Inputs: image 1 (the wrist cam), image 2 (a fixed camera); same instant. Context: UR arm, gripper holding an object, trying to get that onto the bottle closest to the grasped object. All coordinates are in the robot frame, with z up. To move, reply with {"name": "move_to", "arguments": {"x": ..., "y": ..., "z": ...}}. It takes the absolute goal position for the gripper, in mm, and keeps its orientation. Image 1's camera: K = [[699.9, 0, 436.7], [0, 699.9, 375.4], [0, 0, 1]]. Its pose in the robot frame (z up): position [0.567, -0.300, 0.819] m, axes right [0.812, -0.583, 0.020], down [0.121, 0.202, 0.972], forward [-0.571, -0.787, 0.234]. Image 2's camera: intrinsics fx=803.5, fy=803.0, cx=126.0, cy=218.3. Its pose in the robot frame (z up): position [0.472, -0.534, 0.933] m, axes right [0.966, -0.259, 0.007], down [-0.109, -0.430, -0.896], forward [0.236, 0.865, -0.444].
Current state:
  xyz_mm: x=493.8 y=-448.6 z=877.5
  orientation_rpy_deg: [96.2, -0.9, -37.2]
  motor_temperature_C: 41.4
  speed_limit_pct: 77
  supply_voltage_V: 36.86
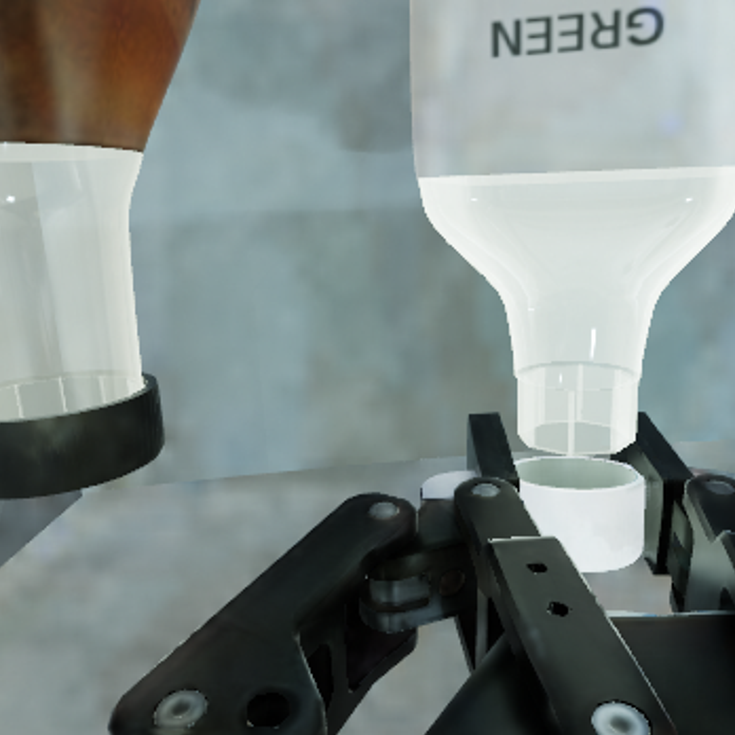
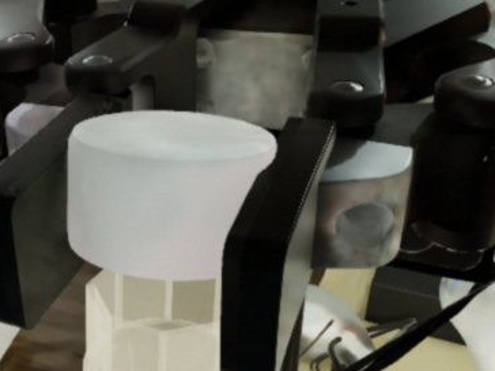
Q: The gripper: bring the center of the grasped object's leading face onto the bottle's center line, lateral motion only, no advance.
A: {"name": "move_to", "arguments": {"x": 493.2, "y": -450.8, "z": 877.5}}
